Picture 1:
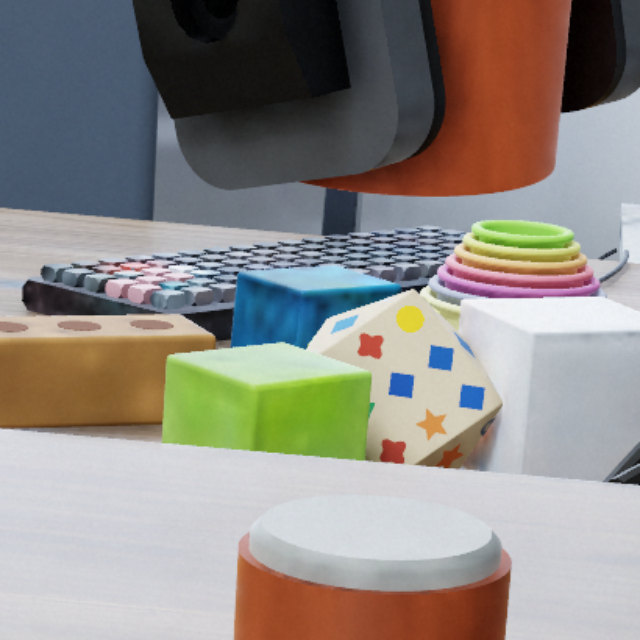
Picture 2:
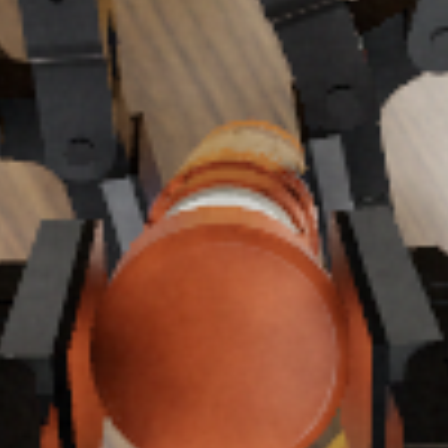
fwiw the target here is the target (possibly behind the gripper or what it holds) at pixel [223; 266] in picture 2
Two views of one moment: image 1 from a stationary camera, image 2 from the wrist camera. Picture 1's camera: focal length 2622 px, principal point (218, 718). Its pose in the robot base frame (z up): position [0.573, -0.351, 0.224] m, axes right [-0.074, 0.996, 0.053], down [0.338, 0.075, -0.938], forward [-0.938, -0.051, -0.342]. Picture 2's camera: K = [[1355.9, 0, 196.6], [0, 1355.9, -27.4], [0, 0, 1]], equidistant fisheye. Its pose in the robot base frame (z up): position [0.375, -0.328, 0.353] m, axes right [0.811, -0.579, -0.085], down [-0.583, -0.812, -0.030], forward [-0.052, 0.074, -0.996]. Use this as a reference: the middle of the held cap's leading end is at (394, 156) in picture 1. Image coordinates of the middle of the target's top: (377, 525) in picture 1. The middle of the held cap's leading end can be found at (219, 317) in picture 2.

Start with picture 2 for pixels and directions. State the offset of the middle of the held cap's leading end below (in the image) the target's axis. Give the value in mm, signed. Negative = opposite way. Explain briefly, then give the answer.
Leading end at (219, 317), target at (223, 266)
Gap along the axis ≈ 33.0 mm
Pushed straight on, it lands at (234, 266)
Its miss has a component of 0.5 px down in the image
Scale that way ≈ 6.79 px/mm
Offset = 0.5 / 6.79 = 0.1 mm
Final answer: +0.1
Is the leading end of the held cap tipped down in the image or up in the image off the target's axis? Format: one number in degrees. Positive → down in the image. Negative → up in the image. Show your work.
Leading end at (219, 317)
20 mm back along its center line: (220, 348)
If it were straight, that would be at (205, 358)
The difference has a component of 10.4 px up in the image
At about 9.1 px/mm, that's 10.4 / 9.1 = 1.1 mm
Its rear end leans asin(1.1 / 20) = 3° that way, so its leading end points down in the image
Final answer: +3
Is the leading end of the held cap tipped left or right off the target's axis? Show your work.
Leading end at (219, 317)
20 mm back along its center line: (220, 348)
If it were straight, that would be at (205, 358)
The difference has a component of 15.0 px right
At about 9.49 px/mm, that's 15.0 / 9.49 = 1.6 mm
Its rear end leans asin(1.6 / 20) = 5° that way, so its leading end points left
Final answer: Left
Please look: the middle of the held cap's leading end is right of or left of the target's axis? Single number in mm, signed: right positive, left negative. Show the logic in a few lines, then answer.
Leading end at (219, 317), target at (223, 266)
Gap along the axis ≈ 33.0 mm
Pushed straight on, it lands at (234, 266)
Its miss has a component of 11.0 px right
Scale that way ≈ 6.95 px/mm
Offset = 11.0 / 6.95 = 1.6 mm
Final answer: +1.6
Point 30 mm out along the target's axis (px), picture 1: (403, 190)
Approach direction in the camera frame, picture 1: [-0.05, 0.94, 0.34]
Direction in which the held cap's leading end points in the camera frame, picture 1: [-0.05, 0.90, 0.43]
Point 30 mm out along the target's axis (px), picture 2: (207, 310)
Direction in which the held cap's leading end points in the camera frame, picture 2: [0.01, 0.09, 1.00]
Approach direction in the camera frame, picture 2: [0.09, 0.03, 1.00]
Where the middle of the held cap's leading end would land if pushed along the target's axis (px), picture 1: (366, 528)
